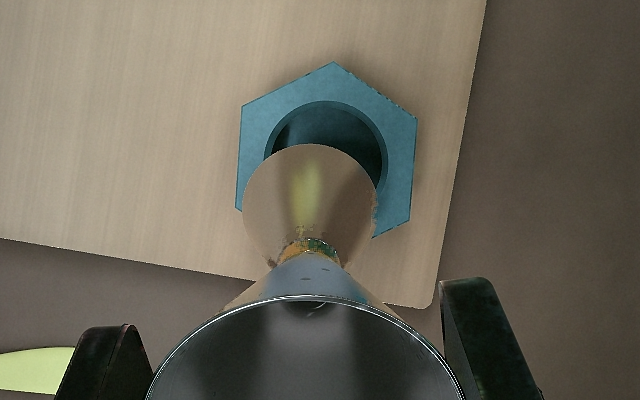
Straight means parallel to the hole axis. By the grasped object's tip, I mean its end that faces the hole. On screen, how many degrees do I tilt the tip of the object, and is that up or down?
13°, down
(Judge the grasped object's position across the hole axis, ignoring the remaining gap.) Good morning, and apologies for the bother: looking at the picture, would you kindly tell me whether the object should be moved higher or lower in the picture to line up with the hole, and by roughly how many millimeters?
Higher, by 15.5 mm
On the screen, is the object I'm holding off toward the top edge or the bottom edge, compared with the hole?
bottom
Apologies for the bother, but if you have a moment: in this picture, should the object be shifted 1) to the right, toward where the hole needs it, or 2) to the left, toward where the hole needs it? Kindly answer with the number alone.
1
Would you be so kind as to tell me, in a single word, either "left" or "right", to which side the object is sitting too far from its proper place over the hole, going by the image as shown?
left
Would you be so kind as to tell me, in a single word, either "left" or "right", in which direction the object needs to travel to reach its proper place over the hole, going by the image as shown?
right
